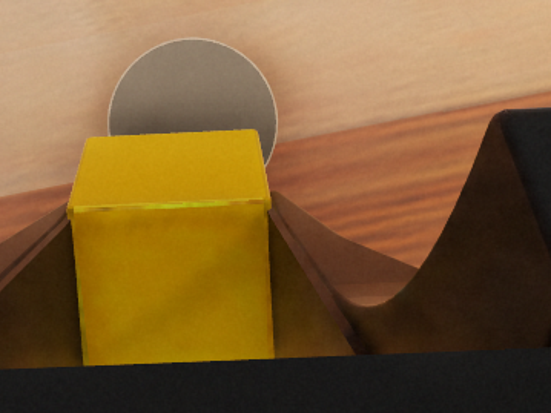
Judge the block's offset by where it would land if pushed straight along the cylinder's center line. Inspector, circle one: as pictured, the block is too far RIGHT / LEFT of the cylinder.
Left
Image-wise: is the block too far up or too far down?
Too far down
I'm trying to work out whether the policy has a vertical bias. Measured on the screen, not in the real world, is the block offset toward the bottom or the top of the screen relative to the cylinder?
Bottom
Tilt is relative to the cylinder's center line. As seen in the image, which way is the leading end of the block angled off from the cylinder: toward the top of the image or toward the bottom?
top
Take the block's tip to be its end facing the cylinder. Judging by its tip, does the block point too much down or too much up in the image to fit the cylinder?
up
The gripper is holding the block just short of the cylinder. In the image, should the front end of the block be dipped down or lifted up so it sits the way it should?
down
